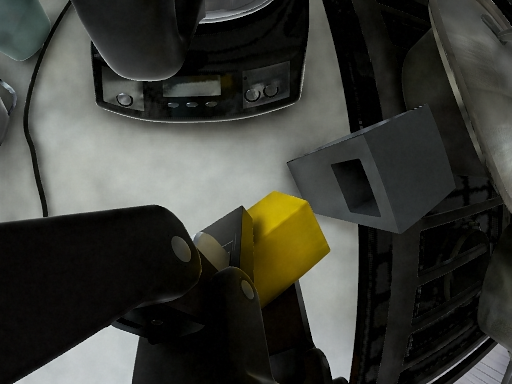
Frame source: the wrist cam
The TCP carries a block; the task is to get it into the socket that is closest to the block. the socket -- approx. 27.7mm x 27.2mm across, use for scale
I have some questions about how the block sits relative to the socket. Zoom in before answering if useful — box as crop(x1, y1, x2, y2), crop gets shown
crop(220, 90, 420, 290)
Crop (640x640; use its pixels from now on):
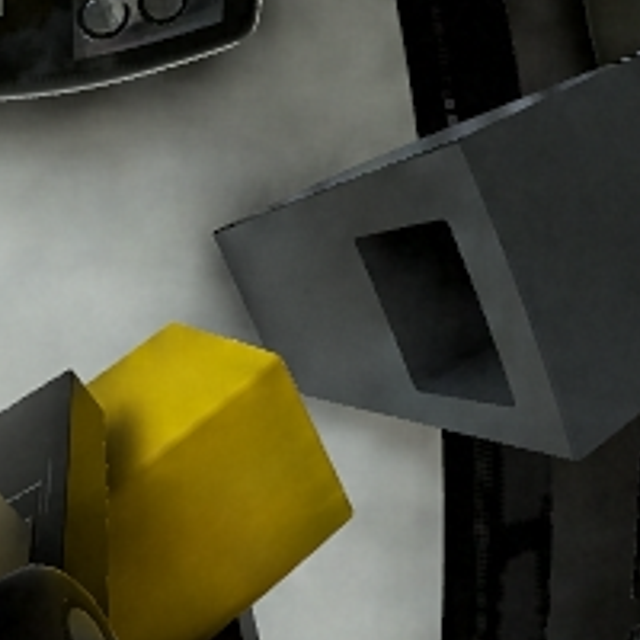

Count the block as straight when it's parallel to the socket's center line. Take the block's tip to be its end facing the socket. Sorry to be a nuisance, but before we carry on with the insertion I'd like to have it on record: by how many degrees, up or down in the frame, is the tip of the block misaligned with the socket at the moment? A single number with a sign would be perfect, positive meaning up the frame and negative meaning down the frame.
+10.5°

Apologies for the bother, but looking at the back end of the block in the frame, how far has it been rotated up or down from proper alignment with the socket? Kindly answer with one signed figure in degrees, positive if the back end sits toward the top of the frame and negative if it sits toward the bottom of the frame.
-10.5°

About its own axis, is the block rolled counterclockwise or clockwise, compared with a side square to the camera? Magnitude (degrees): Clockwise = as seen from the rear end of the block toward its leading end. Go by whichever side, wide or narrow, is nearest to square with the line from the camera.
clockwise, 32.5°

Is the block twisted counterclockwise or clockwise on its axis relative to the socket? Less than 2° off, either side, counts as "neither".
clockwise

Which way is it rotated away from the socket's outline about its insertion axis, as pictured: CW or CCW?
CW

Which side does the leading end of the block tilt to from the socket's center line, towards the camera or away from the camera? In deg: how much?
away, 4.8°

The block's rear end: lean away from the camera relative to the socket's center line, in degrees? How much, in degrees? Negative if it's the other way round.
-4.8

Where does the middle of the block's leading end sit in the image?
(263, 412)

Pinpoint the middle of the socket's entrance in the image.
(430, 315)

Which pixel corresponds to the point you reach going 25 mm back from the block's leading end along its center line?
(115, 529)

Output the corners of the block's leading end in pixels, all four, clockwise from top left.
(172, 317), (282, 351), (359, 516), (248, 456)

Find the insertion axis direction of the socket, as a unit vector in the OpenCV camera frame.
[0.89, -0.43, 0.13]

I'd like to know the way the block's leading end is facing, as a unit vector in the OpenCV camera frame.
[0.79, -0.57, 0.25]

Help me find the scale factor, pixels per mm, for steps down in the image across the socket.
6.9

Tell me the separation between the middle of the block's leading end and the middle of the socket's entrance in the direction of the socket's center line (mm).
29.1 mm

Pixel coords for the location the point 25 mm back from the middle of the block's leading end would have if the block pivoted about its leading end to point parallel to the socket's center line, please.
(95, 499)

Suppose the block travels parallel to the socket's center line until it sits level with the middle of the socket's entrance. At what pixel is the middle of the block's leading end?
(431, 318)
